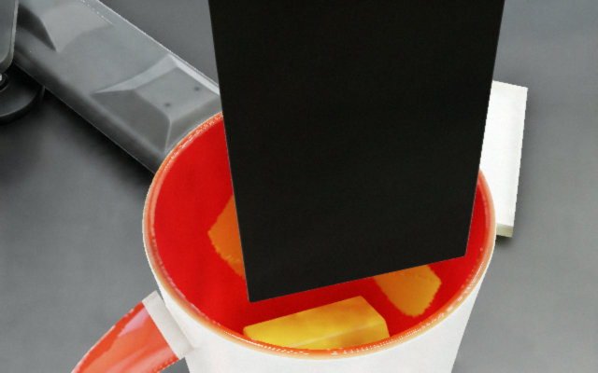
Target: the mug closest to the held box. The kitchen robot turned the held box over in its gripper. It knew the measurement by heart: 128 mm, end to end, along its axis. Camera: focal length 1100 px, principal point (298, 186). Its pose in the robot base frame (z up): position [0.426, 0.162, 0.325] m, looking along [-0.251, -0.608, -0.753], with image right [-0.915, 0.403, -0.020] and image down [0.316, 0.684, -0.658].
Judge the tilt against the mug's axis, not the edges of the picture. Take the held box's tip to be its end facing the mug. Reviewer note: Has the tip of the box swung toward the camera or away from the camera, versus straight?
The tip has swung 2° away from the camera.
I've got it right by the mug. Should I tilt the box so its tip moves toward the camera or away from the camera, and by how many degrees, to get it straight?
Tip toward the camera, 2°
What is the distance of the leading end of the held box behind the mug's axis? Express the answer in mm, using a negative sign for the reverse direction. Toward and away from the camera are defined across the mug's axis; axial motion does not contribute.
-10.1
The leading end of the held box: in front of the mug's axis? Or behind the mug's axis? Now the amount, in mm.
10.1 mm in front
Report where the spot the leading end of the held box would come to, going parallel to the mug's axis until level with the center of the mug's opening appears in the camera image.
(343, 239)
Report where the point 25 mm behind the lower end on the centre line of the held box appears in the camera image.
(345, 169)
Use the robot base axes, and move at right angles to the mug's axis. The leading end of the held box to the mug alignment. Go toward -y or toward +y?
-y
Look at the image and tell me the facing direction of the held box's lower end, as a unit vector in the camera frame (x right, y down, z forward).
[0.01, 0.63, 0.77]
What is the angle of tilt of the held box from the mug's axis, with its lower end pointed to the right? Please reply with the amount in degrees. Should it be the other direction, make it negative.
-1
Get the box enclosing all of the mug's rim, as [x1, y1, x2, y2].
[152, 93, 485, 347]
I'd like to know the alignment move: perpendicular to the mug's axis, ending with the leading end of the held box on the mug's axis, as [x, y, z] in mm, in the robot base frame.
[1.4, -11.8, 0.0]
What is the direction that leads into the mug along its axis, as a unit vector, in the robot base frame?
[0.00, 0.00, -1.00]
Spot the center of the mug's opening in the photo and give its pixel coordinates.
(318, 207)
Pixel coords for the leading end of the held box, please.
(343, 234)
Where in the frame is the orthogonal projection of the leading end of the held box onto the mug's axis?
(318, 203)
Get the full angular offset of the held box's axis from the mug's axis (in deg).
2
